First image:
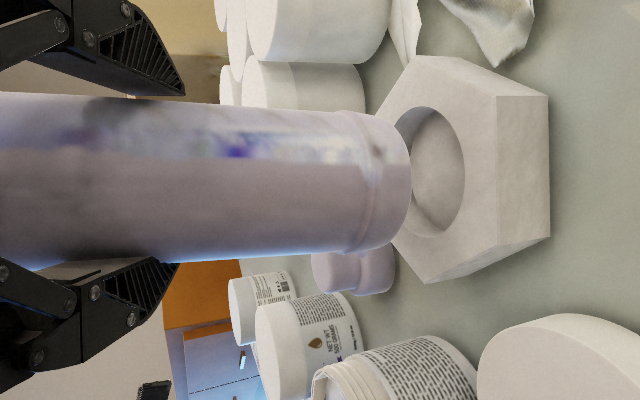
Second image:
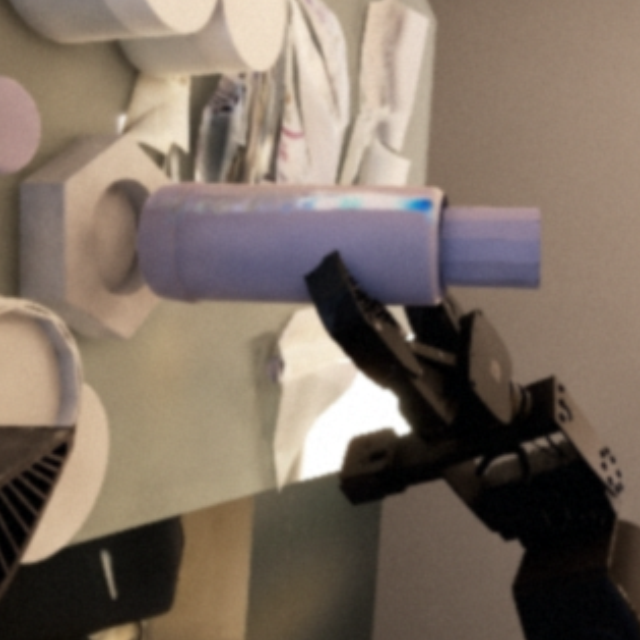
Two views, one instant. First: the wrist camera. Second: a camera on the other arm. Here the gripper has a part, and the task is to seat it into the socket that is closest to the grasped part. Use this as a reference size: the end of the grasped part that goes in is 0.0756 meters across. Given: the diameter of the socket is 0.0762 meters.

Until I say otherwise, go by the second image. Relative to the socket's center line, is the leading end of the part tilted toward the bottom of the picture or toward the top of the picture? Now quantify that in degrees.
Down, 0.6°
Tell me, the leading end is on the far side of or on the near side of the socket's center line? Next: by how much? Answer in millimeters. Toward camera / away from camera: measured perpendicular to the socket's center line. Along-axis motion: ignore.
Near side, 3 mm
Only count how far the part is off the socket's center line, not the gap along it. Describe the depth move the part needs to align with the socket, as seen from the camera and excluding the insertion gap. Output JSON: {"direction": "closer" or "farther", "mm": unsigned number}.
{"direction": "farther", "mm": 3}
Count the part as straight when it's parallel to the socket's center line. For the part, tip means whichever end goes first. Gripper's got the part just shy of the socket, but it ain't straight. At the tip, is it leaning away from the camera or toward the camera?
Toward
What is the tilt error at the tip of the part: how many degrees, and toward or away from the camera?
5.3° toward the camera
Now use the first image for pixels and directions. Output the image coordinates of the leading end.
(376, 182)
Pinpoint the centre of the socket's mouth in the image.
(418, 172)
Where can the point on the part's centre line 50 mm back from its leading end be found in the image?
(292, 182)
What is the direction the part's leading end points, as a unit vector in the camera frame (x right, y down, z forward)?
[0.91, -0.02, 0.41]
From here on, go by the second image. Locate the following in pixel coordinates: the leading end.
(162, 241)
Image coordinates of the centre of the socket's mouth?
(127, 237)
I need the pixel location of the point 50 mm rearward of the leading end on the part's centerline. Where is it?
(236, 242)
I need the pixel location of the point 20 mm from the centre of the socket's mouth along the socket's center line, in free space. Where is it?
(153, 237)
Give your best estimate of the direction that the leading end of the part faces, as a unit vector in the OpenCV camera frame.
[-0.97, 0.00, 0.25]
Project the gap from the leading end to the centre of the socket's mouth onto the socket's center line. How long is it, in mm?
29 mm
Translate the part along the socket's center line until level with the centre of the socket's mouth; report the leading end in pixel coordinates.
(124, 240)
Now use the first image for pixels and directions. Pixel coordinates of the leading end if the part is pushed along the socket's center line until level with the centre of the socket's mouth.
(419, 178)
